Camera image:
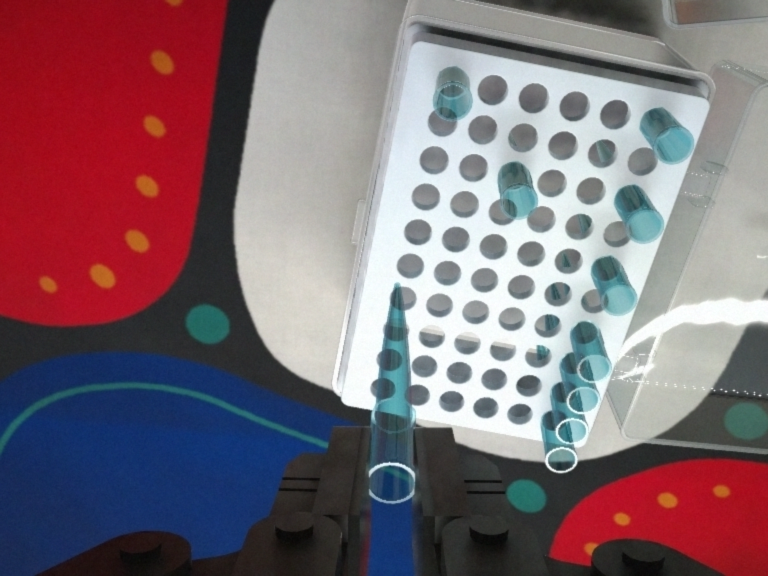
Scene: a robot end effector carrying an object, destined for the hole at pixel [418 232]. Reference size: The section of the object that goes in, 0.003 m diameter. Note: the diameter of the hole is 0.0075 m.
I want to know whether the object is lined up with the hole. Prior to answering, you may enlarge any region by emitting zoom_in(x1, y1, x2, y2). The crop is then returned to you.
zoom_in(280, 180, 490, 390)
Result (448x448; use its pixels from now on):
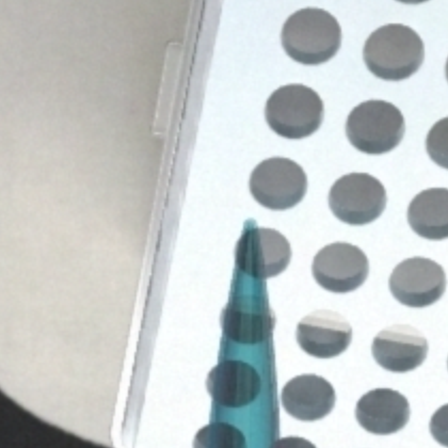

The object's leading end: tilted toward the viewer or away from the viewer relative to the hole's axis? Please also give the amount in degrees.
1 degree toward

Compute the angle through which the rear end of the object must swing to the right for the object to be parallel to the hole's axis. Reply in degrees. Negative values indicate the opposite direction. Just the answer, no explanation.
-1

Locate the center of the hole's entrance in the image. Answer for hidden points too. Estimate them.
(294, 111)

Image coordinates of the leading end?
(250, 224)

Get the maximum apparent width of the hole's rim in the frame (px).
59

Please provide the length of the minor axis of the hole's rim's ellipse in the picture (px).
54

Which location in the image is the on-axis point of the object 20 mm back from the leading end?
(247, 315)

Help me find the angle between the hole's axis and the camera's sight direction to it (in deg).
24

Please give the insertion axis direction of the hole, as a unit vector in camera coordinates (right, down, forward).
[0.05, -0.46, 0.89]

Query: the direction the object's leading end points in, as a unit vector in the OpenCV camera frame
[0.03, -0.47, 0.88]

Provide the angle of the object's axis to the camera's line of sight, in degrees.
28

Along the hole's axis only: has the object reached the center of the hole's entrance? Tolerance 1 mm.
No

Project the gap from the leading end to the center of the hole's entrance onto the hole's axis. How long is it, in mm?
32.3 mm

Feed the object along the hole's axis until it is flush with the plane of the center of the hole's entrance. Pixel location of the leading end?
(260, 108)
